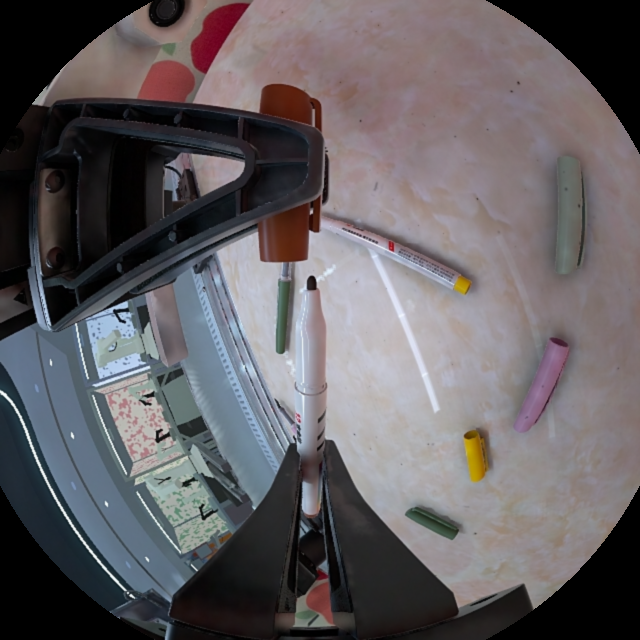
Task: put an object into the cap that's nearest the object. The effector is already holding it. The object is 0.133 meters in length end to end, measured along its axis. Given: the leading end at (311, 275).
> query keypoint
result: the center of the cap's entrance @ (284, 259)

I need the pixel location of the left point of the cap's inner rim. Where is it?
(263, 260)

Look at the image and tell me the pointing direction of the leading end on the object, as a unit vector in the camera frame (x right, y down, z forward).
[0.02, -0.91, -0.41]

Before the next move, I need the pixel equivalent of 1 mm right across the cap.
4.5

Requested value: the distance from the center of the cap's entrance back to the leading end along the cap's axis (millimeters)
4.2

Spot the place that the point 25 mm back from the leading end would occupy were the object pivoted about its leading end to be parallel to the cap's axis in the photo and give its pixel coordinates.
(312, 367)

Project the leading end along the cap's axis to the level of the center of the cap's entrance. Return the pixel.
(311, 258)

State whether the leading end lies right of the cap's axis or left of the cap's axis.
right

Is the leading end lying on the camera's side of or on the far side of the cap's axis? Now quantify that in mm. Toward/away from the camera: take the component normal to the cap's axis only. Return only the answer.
3.2 mm to the far side

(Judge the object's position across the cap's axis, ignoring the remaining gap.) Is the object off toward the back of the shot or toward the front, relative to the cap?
Toward the back

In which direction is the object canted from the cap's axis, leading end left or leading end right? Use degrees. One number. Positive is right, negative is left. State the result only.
0

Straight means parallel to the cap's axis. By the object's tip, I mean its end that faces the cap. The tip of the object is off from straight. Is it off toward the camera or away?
toward

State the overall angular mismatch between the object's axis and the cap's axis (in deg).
5
